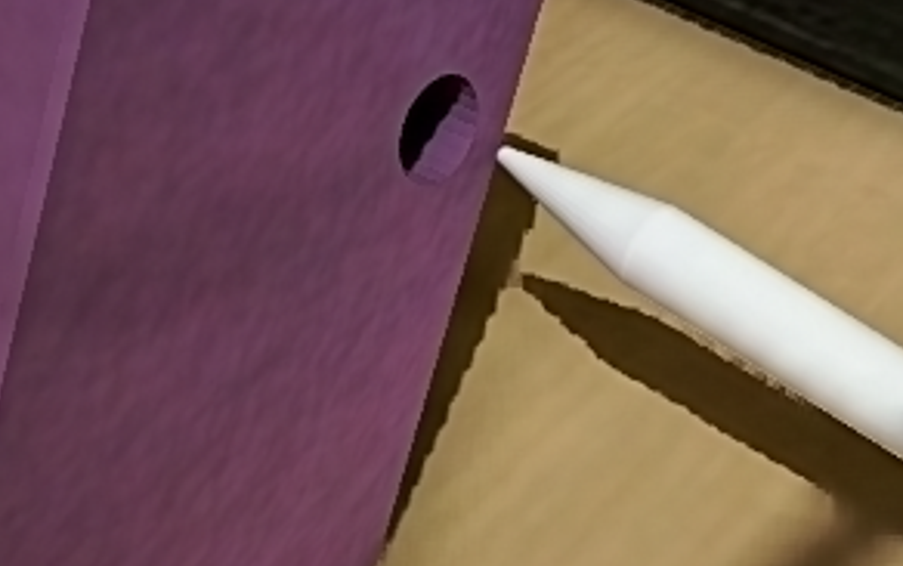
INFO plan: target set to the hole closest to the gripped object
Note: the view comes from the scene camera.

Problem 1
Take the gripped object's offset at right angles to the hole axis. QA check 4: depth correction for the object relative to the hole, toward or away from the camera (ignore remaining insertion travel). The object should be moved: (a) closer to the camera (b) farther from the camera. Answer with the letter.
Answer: a

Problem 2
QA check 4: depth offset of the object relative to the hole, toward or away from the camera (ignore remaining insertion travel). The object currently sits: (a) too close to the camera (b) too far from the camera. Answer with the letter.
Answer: b

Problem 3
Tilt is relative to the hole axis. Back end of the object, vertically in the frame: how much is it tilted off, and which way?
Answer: 9°, down

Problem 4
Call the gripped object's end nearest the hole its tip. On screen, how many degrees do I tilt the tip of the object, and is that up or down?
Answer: 9°, down

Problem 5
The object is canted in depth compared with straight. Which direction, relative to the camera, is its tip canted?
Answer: Toward the camera
